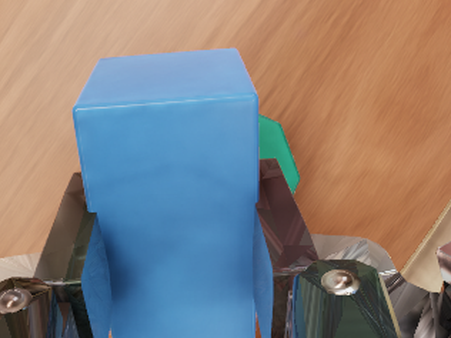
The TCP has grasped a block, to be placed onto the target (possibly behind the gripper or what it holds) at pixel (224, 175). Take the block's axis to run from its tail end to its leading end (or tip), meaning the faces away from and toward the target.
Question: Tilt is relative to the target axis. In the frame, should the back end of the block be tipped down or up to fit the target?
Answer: up
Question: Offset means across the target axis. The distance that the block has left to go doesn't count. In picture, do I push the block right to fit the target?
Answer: Yes
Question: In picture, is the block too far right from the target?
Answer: No
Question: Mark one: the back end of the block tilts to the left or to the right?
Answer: right
